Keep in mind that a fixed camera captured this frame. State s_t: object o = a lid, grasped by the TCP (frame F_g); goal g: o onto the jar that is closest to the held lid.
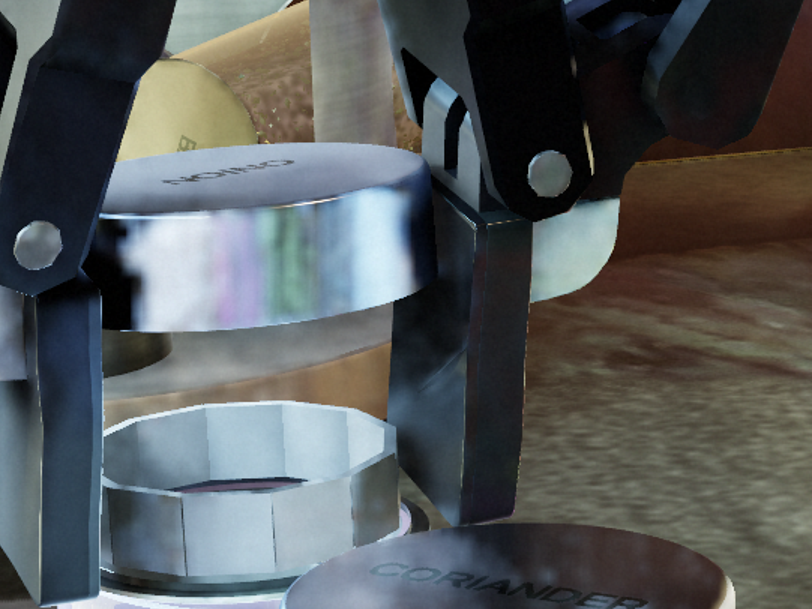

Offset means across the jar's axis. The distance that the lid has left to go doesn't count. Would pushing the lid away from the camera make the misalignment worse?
No
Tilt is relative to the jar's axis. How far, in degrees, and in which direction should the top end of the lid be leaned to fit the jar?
2° to the right
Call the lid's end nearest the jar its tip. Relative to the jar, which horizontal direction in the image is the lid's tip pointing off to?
Right
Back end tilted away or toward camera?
away
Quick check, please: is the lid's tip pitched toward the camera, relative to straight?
Yes
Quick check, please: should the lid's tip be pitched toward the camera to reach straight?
No
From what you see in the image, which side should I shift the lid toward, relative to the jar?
The left
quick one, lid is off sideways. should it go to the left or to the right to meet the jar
to the left
